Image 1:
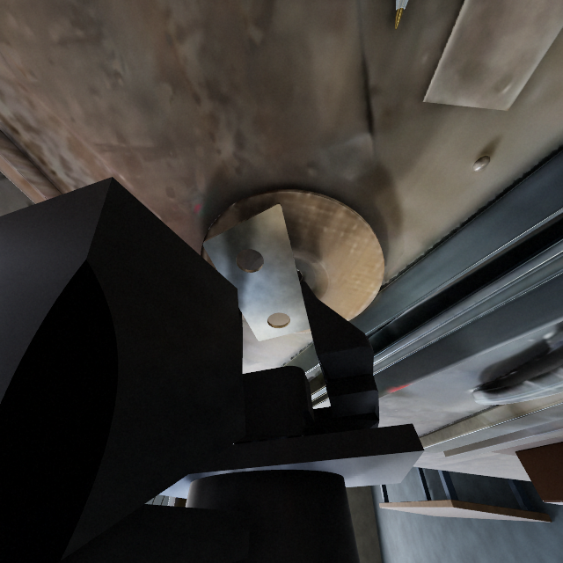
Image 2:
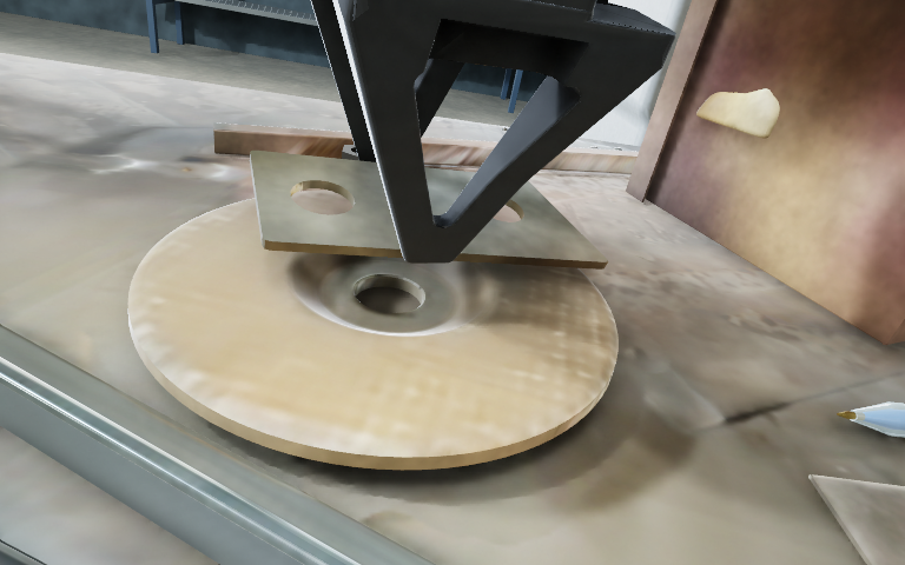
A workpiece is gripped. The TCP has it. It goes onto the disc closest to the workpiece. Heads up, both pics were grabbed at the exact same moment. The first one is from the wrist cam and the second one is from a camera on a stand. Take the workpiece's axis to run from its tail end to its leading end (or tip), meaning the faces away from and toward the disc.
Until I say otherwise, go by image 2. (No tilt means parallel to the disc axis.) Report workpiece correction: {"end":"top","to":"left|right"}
{"end":"top","to":"left"}
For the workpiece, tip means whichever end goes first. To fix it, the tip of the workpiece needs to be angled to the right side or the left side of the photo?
It needs to be angled to the right side.
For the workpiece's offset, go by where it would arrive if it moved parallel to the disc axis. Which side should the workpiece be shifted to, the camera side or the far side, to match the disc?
The camera side, 15.2 mm.
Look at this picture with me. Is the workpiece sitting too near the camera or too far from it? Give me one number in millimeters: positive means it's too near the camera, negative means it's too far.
-15.2 mm
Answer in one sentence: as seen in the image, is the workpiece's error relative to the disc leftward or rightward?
Its error is rightward.
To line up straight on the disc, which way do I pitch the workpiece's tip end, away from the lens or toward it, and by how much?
Toward the lens, 8°
